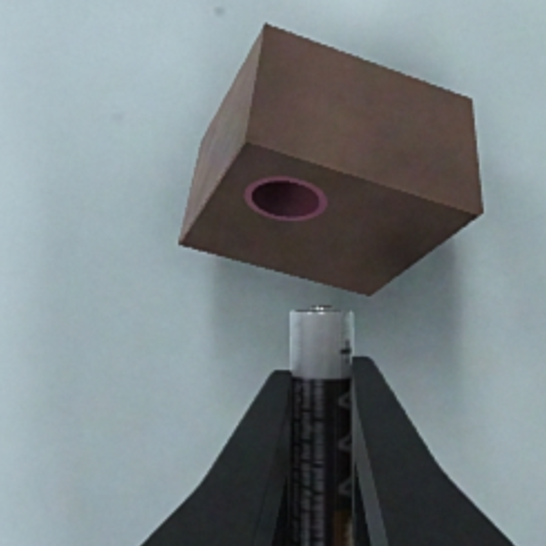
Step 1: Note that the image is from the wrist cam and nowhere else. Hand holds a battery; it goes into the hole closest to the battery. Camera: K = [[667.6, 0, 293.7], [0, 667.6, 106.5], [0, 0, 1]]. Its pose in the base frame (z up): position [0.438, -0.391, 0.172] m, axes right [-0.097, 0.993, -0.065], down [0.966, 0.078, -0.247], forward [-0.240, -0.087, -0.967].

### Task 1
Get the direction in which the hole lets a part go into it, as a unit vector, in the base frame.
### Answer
[-0.91, -0.02, -0.42]
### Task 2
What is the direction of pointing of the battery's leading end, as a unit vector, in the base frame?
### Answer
[-1.00, -0.08, -0.03]
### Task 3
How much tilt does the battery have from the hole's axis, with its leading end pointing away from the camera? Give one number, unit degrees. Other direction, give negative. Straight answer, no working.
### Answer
-23
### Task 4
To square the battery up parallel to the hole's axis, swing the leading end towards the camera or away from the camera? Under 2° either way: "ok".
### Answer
away
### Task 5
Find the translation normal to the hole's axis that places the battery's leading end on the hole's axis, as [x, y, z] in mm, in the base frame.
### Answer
[-0.9, -7.7, 2.4]
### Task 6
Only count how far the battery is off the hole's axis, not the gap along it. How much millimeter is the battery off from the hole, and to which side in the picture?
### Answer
7.9 mm to the right
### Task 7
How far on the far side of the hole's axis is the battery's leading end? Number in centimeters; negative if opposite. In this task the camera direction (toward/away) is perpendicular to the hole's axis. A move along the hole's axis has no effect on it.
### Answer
0.21
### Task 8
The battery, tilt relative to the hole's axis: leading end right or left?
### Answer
left
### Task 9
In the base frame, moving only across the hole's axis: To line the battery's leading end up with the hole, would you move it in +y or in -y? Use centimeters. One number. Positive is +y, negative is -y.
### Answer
-0.77
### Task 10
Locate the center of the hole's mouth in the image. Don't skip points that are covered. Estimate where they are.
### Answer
[285, 199]
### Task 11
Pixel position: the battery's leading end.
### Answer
[321, 305]
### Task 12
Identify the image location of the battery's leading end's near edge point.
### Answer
[323, 306]
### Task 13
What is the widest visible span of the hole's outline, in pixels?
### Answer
69 px
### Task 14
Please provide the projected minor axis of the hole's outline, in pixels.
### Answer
36 px
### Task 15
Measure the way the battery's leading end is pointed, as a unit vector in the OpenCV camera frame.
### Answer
[0.01, -0.96, 0.27]
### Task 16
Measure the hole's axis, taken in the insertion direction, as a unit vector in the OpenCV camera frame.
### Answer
[0.09, -0.77, 0.63]
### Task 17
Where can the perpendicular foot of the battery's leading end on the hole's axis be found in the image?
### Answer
[274, 295]
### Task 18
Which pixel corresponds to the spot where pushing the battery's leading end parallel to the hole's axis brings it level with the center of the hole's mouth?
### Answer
[328, 210]
